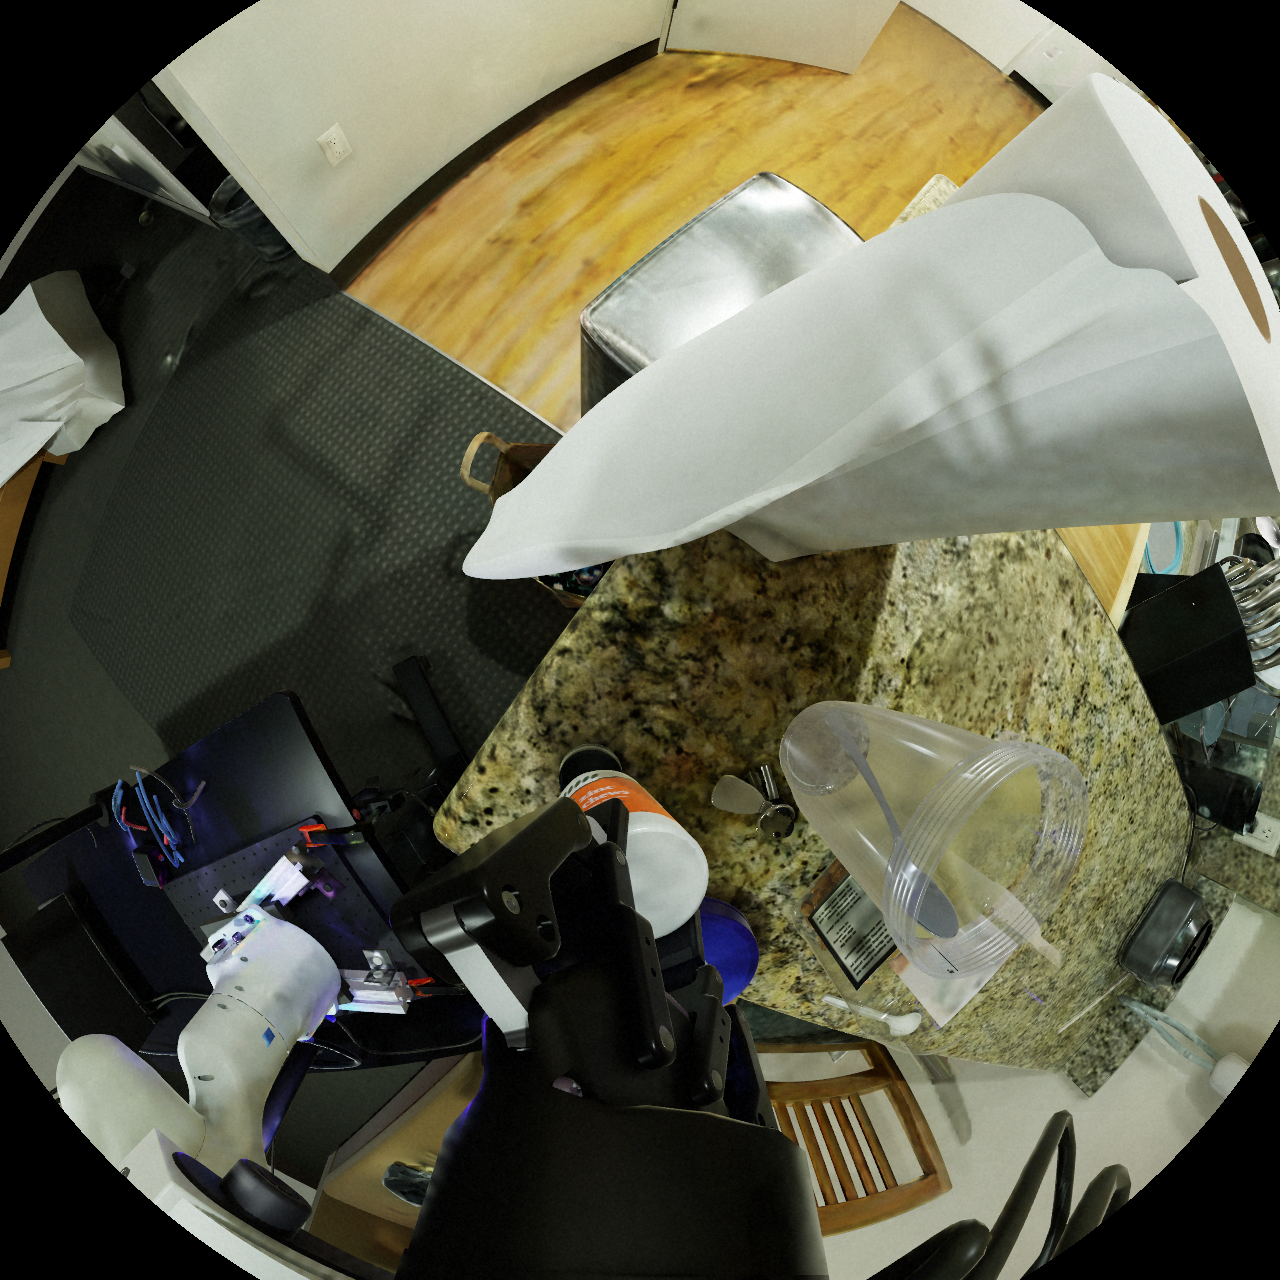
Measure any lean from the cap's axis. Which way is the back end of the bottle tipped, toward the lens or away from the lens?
Toward the lens
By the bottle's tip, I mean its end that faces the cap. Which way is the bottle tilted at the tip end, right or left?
Left
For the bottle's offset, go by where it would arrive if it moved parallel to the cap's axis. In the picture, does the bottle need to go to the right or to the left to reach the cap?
It needs to go to the left.
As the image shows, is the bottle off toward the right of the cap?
Yes
